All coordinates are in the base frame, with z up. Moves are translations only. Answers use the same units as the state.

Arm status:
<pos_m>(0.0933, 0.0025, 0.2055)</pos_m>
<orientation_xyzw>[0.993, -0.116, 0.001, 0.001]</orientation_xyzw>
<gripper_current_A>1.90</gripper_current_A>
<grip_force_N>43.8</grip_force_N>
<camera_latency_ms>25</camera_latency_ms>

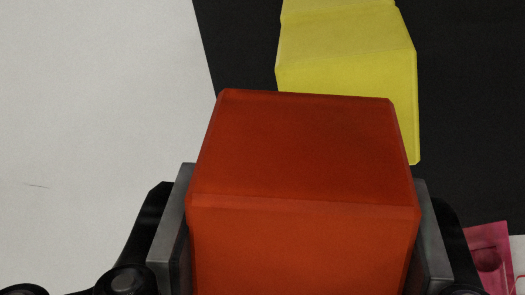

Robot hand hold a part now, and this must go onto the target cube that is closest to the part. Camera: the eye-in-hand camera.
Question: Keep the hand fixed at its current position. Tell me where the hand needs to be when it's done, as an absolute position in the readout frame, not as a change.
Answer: (0.0933, 0.0025, 0.2055)
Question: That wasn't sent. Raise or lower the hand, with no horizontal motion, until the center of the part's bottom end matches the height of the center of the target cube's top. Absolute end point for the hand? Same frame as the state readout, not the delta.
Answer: (0.0933, 0.0025, 0.1723)
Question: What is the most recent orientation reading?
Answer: [0.993, -0.116, 0.001, 0.001]
